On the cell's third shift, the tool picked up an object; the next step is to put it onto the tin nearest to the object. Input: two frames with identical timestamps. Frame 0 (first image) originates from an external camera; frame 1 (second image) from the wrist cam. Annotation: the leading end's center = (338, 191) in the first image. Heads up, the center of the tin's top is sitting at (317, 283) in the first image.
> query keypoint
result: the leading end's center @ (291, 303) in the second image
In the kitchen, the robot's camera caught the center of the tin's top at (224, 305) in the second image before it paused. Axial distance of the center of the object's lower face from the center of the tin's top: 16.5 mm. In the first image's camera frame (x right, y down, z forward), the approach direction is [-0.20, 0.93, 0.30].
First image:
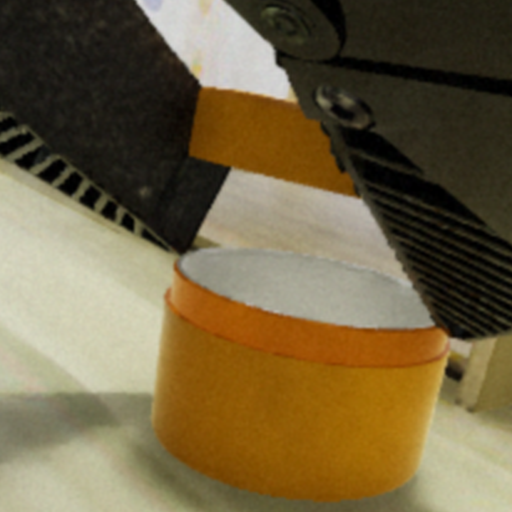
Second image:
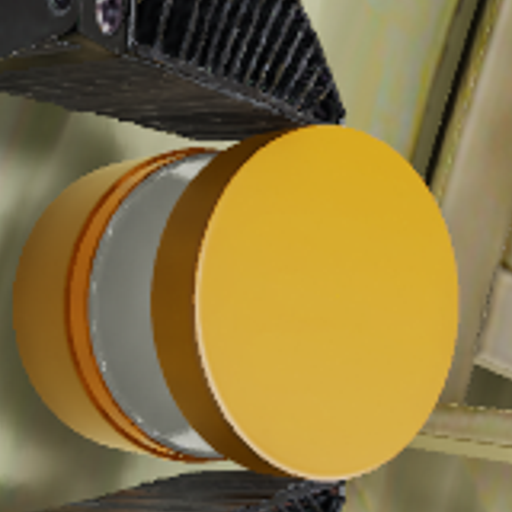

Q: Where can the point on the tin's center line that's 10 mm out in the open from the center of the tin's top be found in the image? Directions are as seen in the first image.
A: (327, 228)
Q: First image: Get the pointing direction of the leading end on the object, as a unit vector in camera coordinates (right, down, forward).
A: [-0.23, 0.95, 0.21]
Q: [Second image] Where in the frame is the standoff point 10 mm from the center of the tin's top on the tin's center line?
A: (257, 305)
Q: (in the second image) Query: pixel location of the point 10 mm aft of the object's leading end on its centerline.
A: (335, 302)
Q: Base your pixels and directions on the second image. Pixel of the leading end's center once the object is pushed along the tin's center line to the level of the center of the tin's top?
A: (235, 303)
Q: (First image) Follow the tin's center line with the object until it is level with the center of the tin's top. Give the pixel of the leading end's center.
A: (321, 281)
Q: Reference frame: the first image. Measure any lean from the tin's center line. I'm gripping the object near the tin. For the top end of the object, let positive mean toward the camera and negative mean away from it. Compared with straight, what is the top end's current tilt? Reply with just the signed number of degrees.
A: -5
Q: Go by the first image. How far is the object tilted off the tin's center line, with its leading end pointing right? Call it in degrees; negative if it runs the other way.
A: -2
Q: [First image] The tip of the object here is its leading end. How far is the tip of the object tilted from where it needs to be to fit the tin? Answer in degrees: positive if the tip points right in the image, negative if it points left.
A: -2°
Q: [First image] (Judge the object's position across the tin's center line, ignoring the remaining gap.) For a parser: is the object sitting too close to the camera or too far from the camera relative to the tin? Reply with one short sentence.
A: It is too far from the camera.
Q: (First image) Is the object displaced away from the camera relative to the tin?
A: Yes
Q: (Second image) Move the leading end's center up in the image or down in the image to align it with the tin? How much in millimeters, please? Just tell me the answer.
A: 0.2 mm down
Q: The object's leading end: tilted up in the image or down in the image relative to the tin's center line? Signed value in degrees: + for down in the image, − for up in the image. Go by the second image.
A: 1
